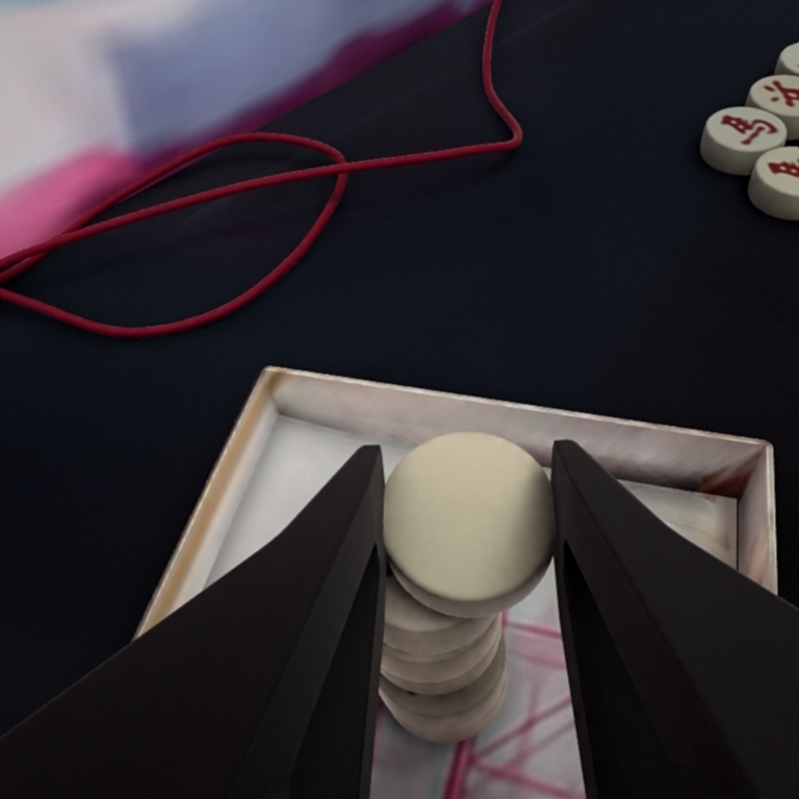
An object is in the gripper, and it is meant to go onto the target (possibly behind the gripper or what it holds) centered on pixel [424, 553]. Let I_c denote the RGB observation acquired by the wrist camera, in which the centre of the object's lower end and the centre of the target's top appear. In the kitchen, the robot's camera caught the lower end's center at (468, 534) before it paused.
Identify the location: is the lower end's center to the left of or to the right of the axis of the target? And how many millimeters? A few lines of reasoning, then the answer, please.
Lower end at (468, 534), target at (424, 553)
Gap along the axis ≈ 6.0 mm
Pushed straight on, it lands at (469, 552)
Its miss has a component of 44.3 px to the right
Scale that way ≈ 6.14 px/mm
Offset = 44.3 / 6.14 = 7.2 mm
Final answer: right, 7.2 mm

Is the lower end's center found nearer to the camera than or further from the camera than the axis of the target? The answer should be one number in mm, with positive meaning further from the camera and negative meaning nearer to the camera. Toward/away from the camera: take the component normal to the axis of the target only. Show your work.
Lower end at (468, 534), target at (424, 553)
Gap along the axis ≈ 6.0 mm
Pushed straight on, it lands at (469, 552)
Its miss has a component of 2.1 px nearer to the camera
Scale that way ≈ 5.54 px/mm
Offset = 2.1 / 5.54 = 0.4 mm
Final answer: -0.4

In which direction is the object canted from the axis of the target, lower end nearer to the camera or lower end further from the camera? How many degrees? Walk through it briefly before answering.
Lower end at (468, 534)
10 mm back along its center line: (468, 511)
If it were straight, that would be at (467, 501)
The difference has a component of 9.8 px nearer to the camera
At about 5.92 px/mm, that's 9.8 / 5.92 = 1.7 mm
Its upper end leans asin(1.7 / 10) = 10° that way, so its lower end points further from the camera
Final answer: further, 10°

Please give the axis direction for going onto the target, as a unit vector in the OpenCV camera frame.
[0.08, 0.62, 0.78]

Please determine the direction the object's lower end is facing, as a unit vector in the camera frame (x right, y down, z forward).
[0.08, 0.48, 0.87]
